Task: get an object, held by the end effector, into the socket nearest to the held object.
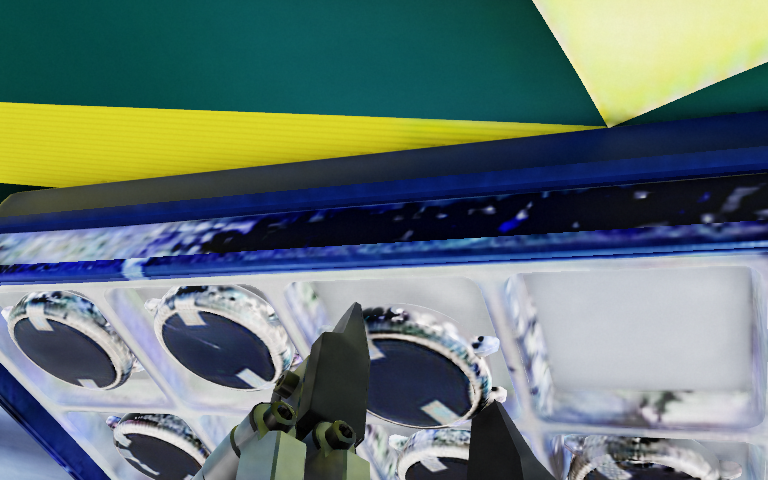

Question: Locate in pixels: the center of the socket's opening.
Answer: [404, 354]
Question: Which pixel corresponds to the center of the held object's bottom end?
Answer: [414, 350]
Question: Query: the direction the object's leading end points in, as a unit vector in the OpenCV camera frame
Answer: [0.25, -0.67, 0.70]
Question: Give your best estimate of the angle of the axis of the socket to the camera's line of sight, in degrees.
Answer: 54
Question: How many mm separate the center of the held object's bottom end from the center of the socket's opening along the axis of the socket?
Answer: 0.8 mm
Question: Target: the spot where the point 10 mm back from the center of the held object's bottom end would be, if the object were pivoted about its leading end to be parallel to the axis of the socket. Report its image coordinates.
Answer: [406, 379]
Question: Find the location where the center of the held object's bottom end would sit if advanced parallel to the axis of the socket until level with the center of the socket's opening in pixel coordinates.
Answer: [415, 348]
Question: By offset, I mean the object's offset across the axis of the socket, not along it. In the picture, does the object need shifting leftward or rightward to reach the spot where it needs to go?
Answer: It needs shifting leftward.
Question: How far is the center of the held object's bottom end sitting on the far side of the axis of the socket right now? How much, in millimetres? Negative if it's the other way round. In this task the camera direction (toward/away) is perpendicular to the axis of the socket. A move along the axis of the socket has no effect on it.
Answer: -4.2
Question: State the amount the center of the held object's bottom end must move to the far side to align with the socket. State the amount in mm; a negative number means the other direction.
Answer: 4.2
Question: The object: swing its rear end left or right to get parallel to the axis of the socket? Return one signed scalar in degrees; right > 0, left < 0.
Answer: -1
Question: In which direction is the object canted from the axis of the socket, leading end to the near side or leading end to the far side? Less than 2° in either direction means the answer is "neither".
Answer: neither
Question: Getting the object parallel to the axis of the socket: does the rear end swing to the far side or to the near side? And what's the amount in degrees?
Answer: 1° to the far side
